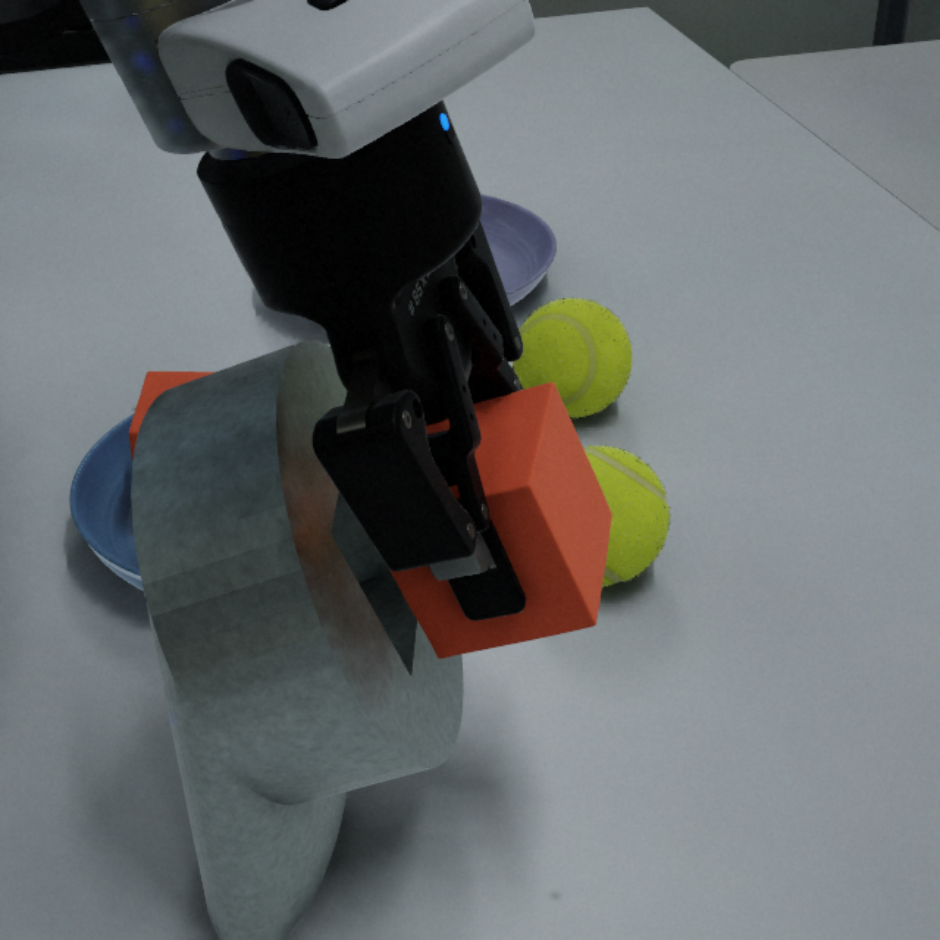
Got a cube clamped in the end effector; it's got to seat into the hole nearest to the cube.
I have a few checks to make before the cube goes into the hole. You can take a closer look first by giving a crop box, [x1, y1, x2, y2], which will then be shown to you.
[220, 350, 670, 800]
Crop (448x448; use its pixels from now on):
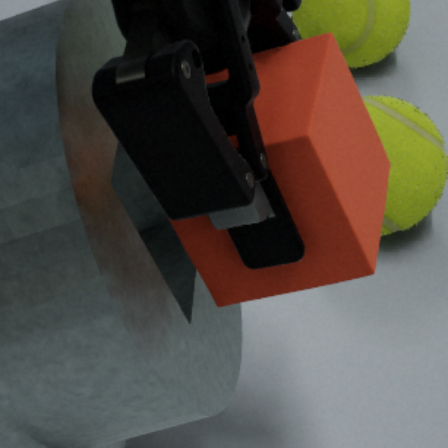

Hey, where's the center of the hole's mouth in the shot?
[160, 198]

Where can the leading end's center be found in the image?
[199, 188]

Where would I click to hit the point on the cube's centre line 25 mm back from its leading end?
[262, 173]

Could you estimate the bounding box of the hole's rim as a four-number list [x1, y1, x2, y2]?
[109, 76, 202, 325]

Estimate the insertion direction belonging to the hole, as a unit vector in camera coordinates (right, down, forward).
[-0.93, 0.30, 0.23]

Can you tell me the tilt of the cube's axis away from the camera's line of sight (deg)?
66

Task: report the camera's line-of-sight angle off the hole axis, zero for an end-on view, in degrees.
72

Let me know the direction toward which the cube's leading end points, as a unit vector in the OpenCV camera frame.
[-0.91, 0.23, 0.36]

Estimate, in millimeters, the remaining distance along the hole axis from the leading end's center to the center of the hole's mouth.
15.3 mm

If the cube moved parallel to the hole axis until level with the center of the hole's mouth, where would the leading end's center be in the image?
[160, 200]

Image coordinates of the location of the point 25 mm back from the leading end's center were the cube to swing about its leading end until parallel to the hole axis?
[264, 168]

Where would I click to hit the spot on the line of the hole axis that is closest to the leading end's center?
[199, 186]

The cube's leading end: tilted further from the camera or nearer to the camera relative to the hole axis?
further

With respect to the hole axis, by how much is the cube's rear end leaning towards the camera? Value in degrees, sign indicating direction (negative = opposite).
7

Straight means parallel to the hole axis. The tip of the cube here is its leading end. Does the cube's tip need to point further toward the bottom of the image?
Yes

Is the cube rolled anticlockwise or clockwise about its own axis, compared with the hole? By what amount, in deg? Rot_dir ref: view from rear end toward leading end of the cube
1 degree clockwise

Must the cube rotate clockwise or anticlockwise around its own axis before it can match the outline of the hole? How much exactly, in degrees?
1 degree anticlockwise

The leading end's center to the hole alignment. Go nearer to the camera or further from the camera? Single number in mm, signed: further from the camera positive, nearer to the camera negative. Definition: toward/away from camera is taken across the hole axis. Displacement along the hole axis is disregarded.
0.9
